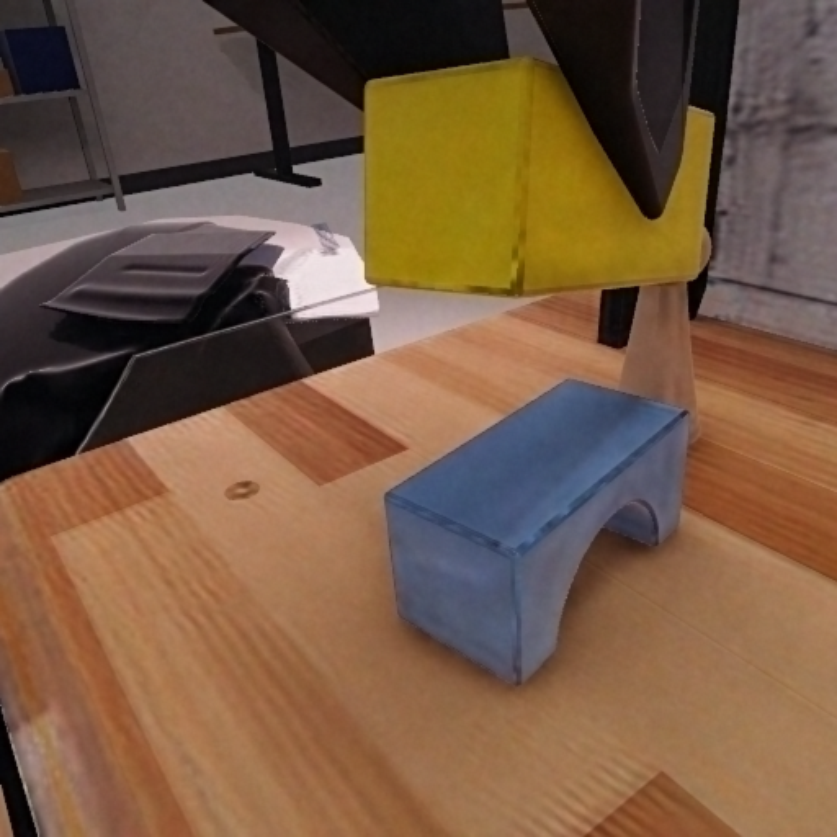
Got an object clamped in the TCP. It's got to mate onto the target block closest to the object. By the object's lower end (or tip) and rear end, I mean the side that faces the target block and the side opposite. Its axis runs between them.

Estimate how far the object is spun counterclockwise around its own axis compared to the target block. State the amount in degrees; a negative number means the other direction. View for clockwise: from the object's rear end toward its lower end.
2
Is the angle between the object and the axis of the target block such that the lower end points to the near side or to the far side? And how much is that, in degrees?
13° to the near side
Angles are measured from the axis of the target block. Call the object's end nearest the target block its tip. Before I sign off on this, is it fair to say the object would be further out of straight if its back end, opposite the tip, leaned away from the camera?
Yes
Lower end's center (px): x=546, y=282
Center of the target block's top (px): x=547, y=447
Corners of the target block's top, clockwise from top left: x=378, y=493, x=567, y=375, x=695, y=408, x=516, y=556
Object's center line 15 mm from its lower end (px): x=552, y=190
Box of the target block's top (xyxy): [378, 375, 695, 556]
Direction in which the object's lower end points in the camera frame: [-0.02, 0.97, 0.25]
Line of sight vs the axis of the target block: 60°
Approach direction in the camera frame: [0.08, 0.89, 0.46]
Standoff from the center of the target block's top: 32.7 mm
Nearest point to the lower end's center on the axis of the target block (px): x=547, y=281
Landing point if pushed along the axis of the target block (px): x=546, y=449
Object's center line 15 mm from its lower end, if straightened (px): x=546, y=192
